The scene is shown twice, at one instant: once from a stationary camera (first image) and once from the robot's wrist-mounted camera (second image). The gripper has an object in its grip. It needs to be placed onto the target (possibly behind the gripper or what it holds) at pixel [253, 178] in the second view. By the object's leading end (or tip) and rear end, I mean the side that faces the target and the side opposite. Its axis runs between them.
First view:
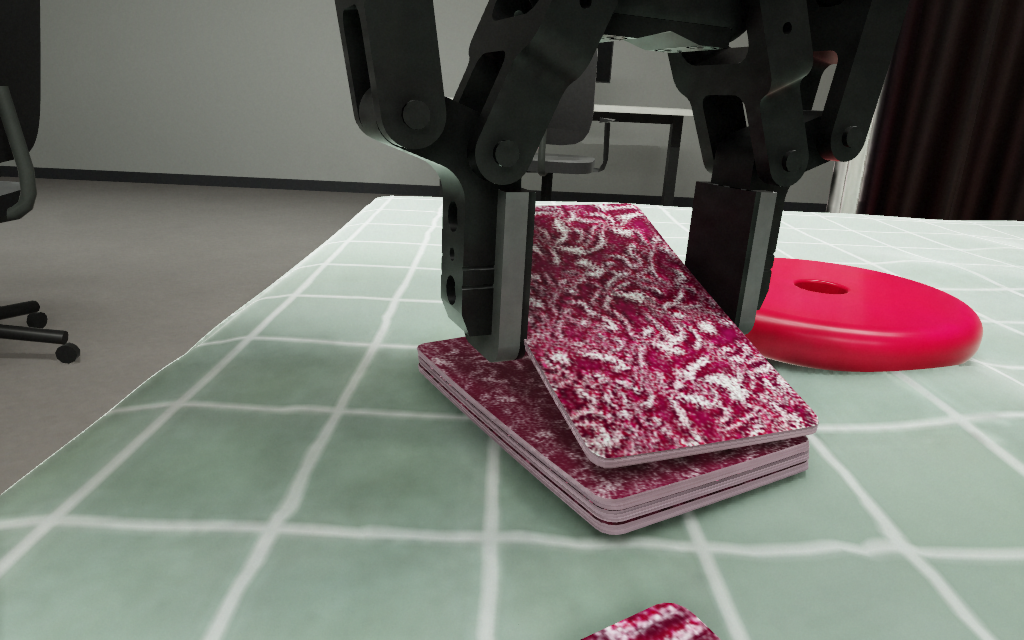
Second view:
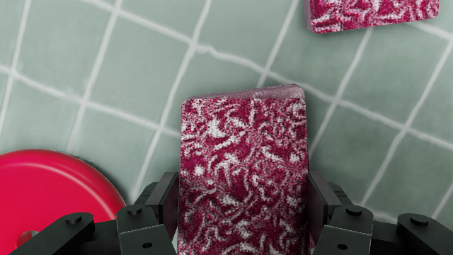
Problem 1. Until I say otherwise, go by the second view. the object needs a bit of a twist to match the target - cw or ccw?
ccw
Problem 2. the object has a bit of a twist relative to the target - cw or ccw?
cw
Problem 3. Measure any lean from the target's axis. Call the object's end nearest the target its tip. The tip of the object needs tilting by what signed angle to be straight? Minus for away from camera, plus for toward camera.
+22°
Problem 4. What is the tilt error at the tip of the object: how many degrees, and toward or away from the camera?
22° away from the camera
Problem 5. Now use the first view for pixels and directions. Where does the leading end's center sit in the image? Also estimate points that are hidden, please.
(617, 313)
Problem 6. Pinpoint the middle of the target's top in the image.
(589, 386)
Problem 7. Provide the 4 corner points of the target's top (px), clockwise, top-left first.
(411, 345), (580, 319), (819, 440), (604, 512)
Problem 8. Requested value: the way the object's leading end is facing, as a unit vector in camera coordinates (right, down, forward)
[-0.22, 0.76, 0.61]
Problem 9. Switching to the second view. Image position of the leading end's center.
(242, 193)
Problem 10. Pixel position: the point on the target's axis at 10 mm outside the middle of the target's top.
(254, 185)
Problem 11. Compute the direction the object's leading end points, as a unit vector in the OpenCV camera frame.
[0.05, 0.18, 0.98]
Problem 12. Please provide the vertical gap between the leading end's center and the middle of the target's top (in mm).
18.6
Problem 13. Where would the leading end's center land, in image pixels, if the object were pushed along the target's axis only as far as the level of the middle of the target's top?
(241, 178)
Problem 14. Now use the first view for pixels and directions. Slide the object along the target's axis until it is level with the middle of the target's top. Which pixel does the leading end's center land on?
(610, 383)
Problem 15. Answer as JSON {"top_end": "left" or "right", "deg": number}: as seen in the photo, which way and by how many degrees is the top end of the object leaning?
{"top_end": "right", "deg": 13}
